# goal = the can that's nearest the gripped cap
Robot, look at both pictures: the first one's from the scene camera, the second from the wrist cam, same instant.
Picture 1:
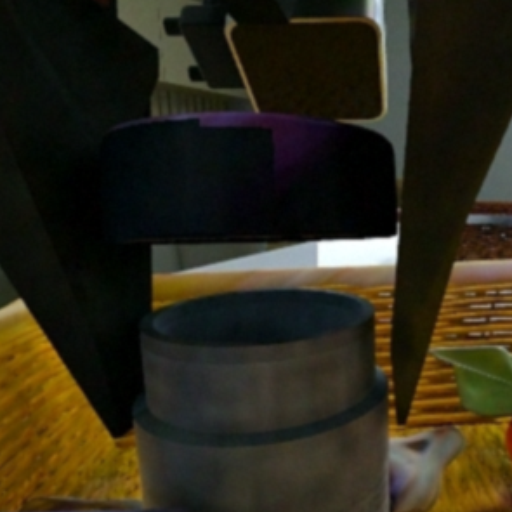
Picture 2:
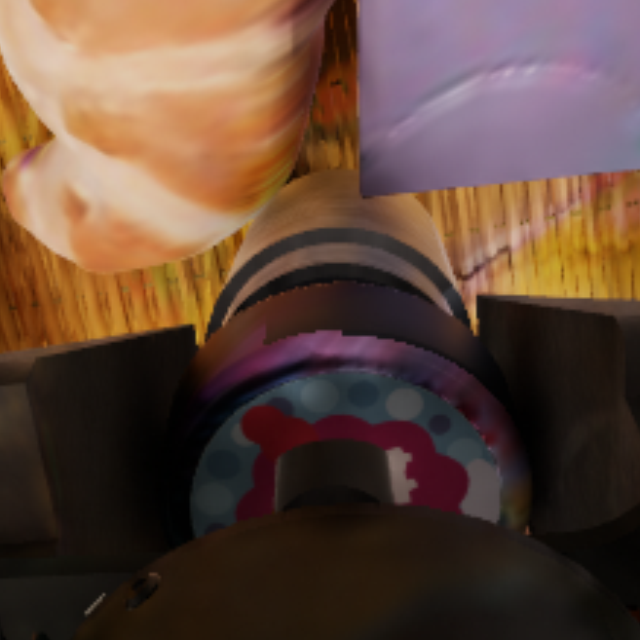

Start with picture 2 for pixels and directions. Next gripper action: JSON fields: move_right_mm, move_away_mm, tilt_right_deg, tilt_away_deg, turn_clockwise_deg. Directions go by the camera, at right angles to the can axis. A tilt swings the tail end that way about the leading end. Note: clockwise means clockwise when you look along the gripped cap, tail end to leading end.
{"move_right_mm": -0.8, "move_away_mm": -3.1, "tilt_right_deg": -2, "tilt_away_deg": -8, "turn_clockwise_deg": 0}
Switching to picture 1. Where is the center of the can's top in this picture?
[263, 311]
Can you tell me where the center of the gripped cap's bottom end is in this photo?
[261, 240]
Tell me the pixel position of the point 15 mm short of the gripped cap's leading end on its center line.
[257, 156]
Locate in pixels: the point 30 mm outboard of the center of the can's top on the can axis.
[253, 138]
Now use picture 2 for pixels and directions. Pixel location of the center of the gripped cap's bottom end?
[343, 441]
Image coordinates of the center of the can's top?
[339, 390]
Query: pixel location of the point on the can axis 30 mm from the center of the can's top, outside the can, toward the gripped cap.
[336, 472]
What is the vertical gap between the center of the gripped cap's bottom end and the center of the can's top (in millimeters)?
12.3 mm
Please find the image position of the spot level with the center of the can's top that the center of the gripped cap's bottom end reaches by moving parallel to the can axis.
[343, 410]
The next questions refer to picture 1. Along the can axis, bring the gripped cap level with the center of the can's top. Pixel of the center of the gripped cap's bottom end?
[265, 307]
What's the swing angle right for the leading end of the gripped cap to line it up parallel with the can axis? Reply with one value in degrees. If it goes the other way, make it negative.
1
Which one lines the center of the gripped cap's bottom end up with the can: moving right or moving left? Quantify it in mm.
left, 0.3 mm
